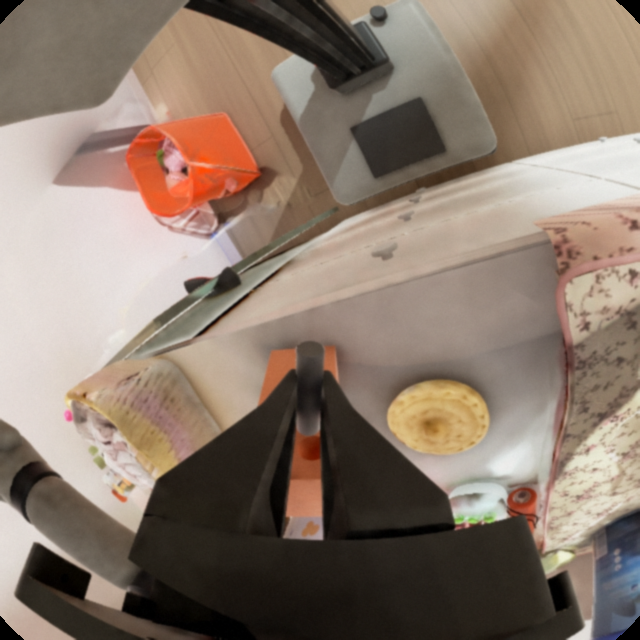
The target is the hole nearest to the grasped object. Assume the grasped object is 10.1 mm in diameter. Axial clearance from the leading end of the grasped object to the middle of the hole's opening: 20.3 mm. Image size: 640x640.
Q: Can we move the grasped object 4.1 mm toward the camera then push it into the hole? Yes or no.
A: No. That move goes the wrong way. Swing the grasped object's back end 9° left and 3° away from the camera, pivoting on its leading end. Move the grasped object 4.1 mm away from the camera. Then push it straight in.
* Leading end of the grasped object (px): (308, 429)
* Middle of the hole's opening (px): (312, 447)
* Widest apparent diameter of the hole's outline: 31 px
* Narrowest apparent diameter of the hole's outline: 24 px
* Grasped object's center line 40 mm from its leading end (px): (310, 358)
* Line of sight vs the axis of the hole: 36°
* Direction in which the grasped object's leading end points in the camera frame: [-0.04, 0.86, 0.52]
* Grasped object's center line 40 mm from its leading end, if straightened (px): (292, 357)
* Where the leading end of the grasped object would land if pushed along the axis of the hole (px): (314, 454)
